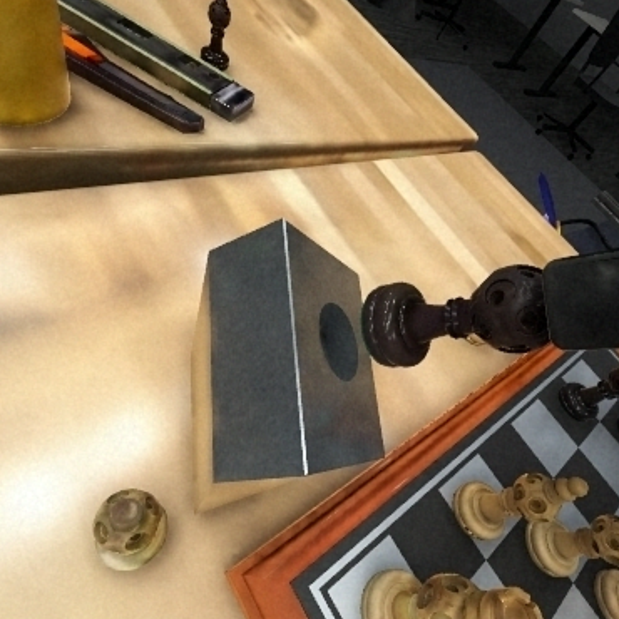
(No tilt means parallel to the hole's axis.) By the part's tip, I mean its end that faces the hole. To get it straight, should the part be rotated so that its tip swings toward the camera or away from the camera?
Toward the camera
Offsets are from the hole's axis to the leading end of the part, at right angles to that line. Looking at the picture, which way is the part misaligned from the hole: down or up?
Up
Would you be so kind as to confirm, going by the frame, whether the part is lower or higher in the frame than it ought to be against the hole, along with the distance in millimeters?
Higher, 1.2 mm
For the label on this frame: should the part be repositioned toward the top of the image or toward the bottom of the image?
Bottom
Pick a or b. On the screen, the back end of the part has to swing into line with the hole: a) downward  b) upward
b
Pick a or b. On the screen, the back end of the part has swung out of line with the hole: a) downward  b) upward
a
